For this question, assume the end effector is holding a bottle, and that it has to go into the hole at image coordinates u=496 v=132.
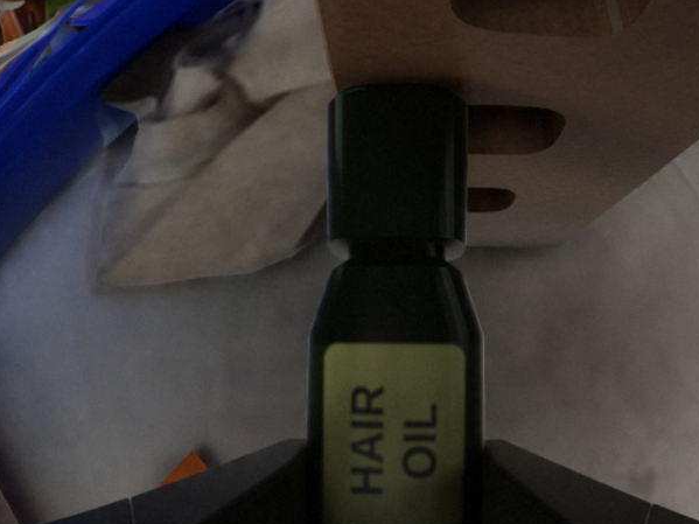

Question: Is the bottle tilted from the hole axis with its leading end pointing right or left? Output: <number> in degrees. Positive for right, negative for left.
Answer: 1
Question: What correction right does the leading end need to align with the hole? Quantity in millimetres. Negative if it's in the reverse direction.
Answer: 17
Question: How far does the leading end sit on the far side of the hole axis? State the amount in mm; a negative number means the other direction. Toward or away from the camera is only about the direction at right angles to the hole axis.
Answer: -14
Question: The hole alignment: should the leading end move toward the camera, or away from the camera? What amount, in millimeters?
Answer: away, 14 mm
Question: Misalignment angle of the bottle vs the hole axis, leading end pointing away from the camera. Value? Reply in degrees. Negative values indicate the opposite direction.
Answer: 0
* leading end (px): (398, 108)
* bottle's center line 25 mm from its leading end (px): (397, 252)
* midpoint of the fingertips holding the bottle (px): (404, 460)
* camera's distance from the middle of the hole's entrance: 10.3 cm
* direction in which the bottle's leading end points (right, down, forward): [0.01, -0.99, 0.12]
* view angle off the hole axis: 65°
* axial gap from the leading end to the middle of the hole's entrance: 1 mm
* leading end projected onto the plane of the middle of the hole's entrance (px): (398, 101)
